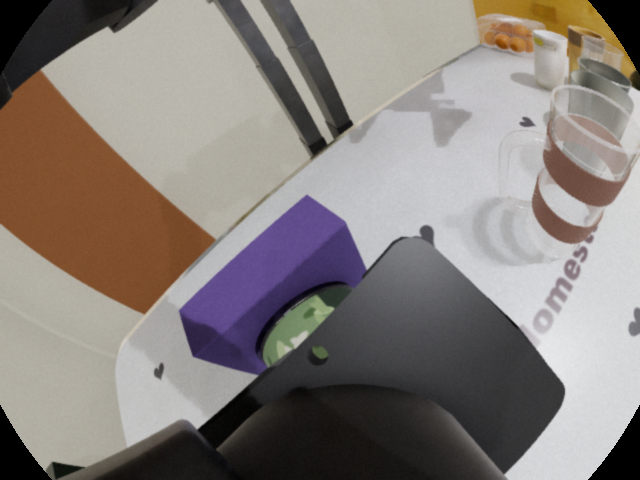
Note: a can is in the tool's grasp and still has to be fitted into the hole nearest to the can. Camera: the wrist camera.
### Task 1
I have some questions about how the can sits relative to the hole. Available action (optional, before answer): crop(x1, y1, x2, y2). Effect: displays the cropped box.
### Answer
crop(200, 250, 360, 410)
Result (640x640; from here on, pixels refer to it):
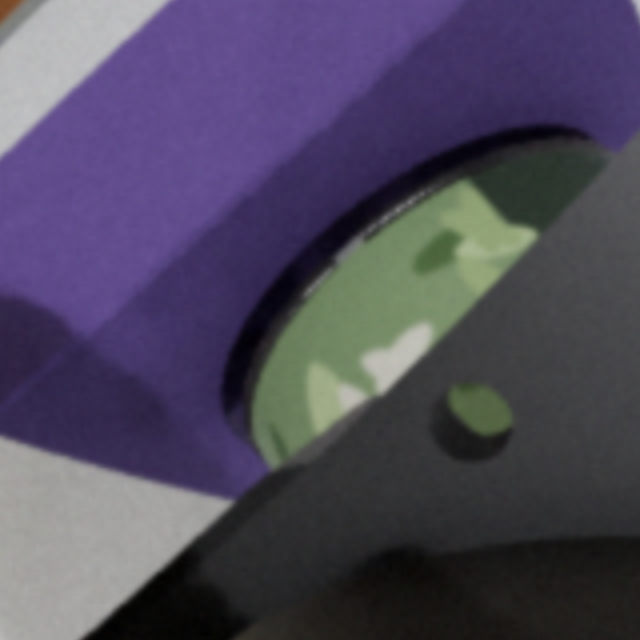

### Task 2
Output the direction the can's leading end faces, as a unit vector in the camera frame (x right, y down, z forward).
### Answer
[-0.56, -0.46, 0.69]

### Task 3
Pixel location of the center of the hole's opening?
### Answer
(434, 310)

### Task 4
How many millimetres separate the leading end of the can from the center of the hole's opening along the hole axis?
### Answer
4 mm

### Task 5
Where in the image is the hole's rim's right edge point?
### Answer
(614, 166)

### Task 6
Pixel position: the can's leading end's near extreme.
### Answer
(366, 212)

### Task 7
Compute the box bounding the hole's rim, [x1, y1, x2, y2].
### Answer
[223, 125, 616, 457]

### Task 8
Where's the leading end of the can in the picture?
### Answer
(454, 325)

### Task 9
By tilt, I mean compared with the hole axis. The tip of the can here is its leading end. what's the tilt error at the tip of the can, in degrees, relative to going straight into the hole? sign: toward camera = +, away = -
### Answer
-3°

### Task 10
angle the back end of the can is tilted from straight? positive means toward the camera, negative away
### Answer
+3°

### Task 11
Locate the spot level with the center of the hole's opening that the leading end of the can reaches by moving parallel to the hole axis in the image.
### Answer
(440, 307)

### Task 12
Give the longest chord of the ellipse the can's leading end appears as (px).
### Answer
467

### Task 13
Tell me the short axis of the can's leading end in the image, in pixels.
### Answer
231

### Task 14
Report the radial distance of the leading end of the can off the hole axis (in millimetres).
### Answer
1
